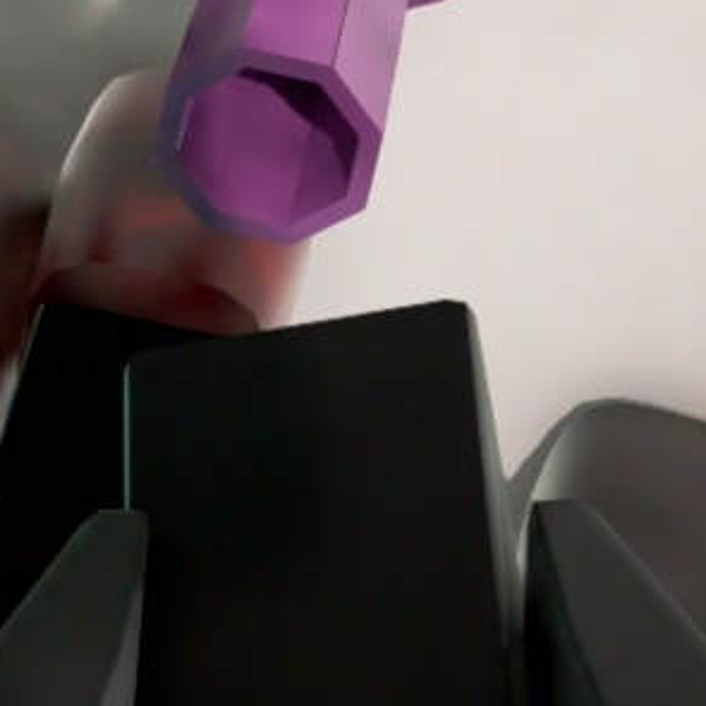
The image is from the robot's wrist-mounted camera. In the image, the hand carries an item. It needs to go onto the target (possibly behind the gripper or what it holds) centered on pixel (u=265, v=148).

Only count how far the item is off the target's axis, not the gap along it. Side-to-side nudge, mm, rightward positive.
-7.7 mm
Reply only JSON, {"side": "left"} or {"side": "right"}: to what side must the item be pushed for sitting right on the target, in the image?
{"side": "left"}
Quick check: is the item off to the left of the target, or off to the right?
It's off to the right.
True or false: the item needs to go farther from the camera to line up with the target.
False
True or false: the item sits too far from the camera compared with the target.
True
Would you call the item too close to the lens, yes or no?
No
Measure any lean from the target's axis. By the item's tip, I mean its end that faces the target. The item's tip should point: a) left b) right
b
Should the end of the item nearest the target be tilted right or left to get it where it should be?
right
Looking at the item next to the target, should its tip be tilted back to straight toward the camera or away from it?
Its tip should be tilted back toward the camera.
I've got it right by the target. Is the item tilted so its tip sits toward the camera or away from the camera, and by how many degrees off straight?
Tip away from the camera, 4°
